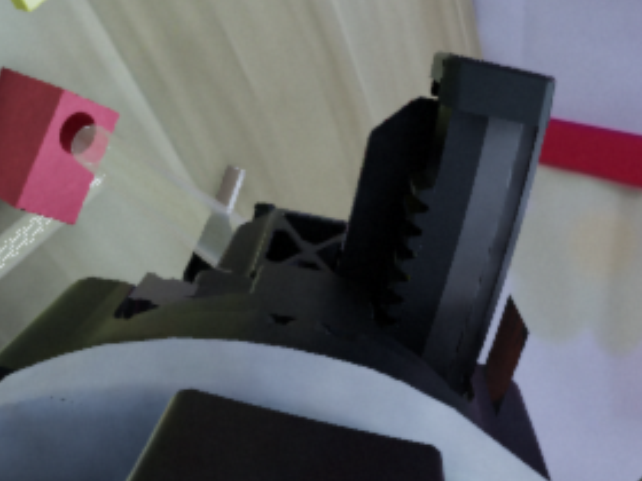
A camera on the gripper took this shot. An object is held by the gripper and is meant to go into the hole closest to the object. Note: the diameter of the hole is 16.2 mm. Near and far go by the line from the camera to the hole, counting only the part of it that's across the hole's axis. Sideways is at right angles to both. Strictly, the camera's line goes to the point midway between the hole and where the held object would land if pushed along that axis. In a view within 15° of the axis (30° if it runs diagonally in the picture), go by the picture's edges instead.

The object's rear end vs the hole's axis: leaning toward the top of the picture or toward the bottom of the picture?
Down
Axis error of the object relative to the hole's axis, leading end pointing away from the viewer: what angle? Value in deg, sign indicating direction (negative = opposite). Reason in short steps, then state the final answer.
Leading end at (91, 145)
50 mm back along its center line: (153, 189)
If it were straight, that would be at (187, 187)
The difference has a component of 27.2 px toward the viewer
At about 2.29 px/mm, that's 27.2 / 2.29 = 11.9 mm
Its rear end leans asin(11.9 / 50) = 14° that way, so its leading end points away from the viewer
Answer: 14
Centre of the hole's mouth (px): (77, 133)
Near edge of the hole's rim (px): (61, 126)
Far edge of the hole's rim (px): (93, 140)
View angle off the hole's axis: 38°
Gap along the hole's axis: 10.7 mm
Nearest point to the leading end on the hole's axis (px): (95, 140)
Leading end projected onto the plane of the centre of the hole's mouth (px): (73, 137)
